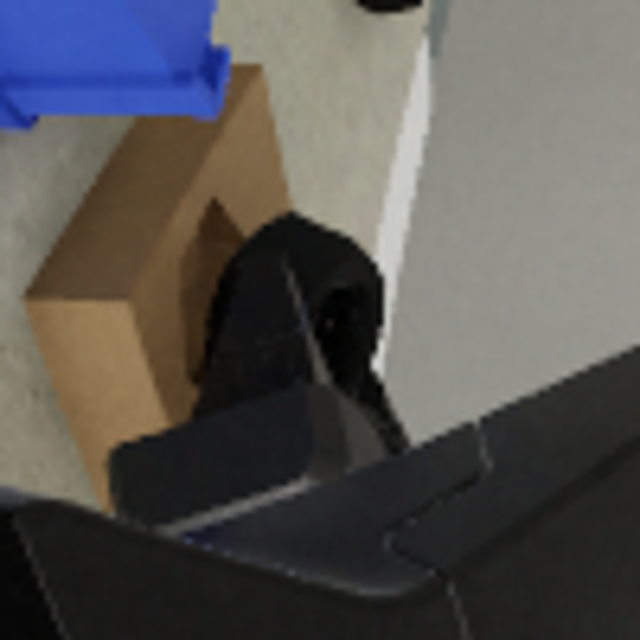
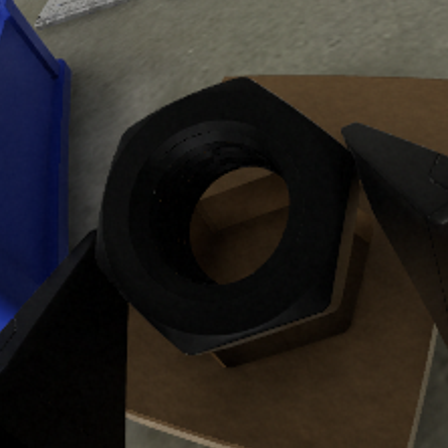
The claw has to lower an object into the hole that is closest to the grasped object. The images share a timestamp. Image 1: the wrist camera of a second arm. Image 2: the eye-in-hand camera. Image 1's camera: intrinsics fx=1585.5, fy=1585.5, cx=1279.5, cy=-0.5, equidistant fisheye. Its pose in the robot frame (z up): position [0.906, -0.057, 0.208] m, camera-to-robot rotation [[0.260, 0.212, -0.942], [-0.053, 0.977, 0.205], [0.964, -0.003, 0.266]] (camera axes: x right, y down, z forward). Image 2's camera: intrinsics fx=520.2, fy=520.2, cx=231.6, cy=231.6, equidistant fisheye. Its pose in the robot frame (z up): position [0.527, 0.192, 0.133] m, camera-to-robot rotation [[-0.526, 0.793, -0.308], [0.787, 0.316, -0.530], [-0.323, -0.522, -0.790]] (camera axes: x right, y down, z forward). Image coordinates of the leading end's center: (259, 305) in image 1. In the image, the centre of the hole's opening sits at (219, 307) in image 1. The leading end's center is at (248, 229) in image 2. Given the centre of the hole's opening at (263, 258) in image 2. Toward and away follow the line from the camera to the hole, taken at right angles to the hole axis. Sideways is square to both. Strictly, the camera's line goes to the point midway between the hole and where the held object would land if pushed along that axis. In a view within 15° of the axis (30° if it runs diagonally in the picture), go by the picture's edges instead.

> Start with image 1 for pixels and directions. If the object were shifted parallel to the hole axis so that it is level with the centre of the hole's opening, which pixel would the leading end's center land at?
(219, 304)
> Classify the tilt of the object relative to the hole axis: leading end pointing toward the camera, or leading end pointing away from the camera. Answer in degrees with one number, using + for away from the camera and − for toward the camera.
13.0
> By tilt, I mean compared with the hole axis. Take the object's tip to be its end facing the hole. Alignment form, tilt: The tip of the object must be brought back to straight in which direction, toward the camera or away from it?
The tip must be brought back 13.0° toward the camera.
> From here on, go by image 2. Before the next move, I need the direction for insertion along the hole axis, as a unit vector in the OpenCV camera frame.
[0.32, 0.52, 0.79]
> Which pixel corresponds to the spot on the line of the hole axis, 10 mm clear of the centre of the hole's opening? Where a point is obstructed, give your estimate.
(252, 240)
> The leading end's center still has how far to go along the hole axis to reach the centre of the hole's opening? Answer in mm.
13.5 mm
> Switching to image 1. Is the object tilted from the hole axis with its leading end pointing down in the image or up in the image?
up
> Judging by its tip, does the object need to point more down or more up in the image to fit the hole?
down
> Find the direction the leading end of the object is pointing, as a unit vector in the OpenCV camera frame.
[-0.96, -0.29, 0.02]
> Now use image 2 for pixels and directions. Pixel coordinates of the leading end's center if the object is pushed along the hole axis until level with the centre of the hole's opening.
(263, 255)
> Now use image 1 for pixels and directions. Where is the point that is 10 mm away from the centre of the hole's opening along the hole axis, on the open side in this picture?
(248, 308)
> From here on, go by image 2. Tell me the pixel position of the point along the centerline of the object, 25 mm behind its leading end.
(218, 212)
